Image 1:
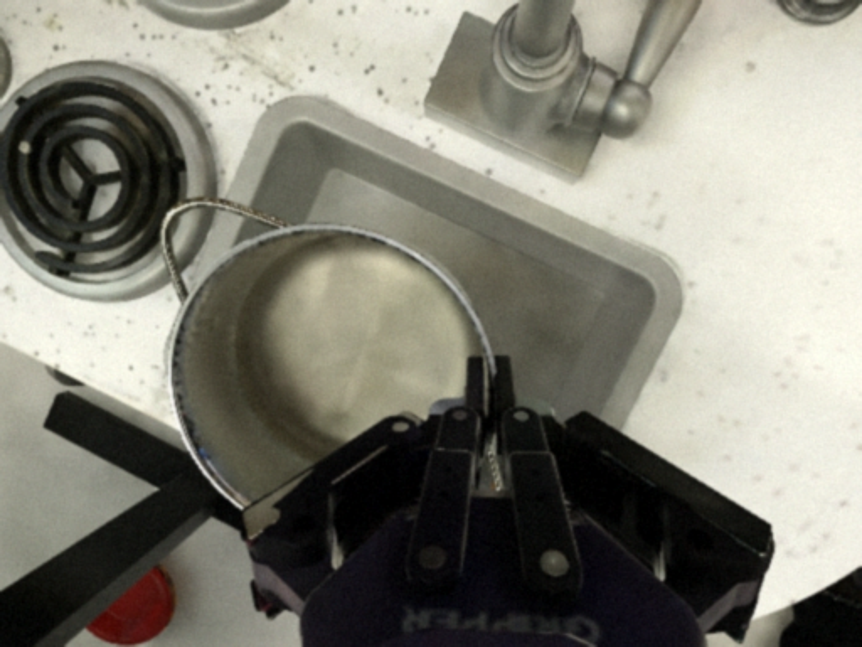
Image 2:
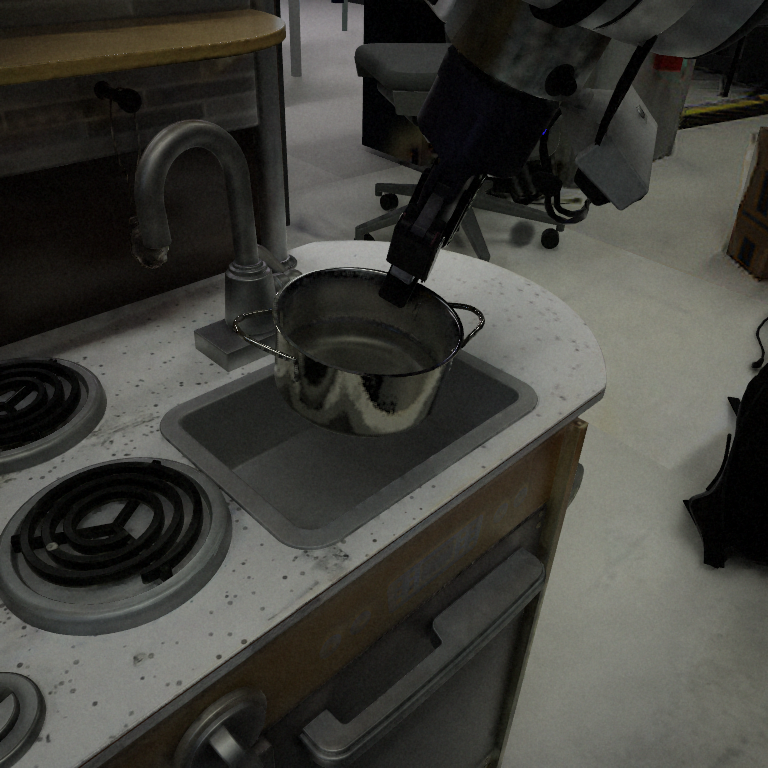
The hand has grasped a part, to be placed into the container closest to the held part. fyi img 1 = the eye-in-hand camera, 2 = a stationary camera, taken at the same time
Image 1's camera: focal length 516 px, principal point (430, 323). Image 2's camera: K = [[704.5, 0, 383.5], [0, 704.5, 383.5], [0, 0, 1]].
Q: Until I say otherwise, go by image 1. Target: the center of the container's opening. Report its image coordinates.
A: (413, 329)
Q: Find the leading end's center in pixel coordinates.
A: (365, 350)
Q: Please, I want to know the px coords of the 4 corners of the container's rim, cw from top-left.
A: (289, 112), (666, 287), (535, 542), (181, 368)
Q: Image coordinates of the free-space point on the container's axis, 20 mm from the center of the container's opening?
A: (409, 332)
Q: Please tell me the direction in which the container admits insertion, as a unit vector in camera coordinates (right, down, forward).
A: [0.08, -0.07, 0.99]
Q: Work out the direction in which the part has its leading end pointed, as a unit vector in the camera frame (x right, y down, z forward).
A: [0.10, -0.22, 0.97]
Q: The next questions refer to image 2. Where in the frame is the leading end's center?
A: (356, 387)
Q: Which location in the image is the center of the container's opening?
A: (356, 406)
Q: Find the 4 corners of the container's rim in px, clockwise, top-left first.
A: (172, 419), (388, 321), (527, 394), (308, 536)
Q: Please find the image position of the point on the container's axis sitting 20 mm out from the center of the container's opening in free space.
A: (357, 385)
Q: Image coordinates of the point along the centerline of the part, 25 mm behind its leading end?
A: (361, 360)
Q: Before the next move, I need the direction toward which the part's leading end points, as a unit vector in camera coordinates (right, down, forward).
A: [-0.16, 0.77, 0.62]
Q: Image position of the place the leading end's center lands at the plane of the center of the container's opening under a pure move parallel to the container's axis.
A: (356, 423)
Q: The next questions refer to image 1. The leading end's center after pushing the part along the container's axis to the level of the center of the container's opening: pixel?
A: (377, 343)
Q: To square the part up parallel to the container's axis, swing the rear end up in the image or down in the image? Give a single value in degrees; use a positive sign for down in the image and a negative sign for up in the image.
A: -8.5
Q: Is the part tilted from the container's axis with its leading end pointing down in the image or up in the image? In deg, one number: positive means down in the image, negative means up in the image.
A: -8.5
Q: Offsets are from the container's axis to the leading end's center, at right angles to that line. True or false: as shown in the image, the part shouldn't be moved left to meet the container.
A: True
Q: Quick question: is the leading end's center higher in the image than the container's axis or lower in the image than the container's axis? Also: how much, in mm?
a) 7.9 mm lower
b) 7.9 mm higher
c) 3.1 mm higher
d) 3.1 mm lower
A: a
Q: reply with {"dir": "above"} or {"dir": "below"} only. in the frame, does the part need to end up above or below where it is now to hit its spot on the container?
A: {"dir": "above"}
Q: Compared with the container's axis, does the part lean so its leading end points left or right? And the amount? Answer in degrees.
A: 1.3 degrees right
